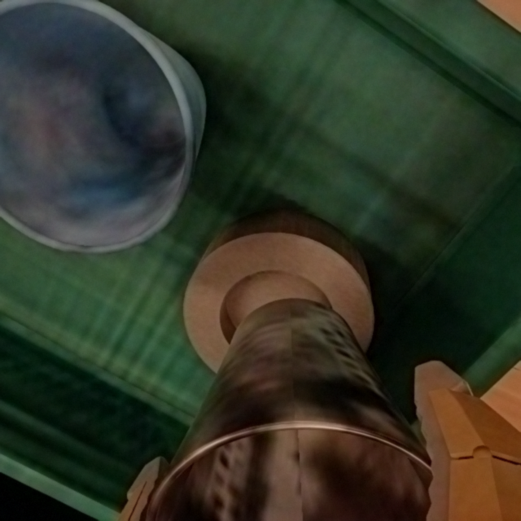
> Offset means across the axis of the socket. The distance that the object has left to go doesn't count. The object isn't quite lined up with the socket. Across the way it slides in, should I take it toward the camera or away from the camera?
away

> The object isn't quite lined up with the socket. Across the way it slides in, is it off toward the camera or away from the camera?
toward

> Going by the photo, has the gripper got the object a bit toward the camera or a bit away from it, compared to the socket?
A bit toward the camera, 19.2 mm.

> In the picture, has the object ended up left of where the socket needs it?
No

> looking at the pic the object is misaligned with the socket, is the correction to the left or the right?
to the left

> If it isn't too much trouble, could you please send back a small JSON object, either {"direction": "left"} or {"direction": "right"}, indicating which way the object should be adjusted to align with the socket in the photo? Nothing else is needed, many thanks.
{"direction": "left"}

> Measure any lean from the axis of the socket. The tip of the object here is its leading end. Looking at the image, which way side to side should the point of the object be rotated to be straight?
Right

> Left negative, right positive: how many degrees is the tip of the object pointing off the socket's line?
-5°
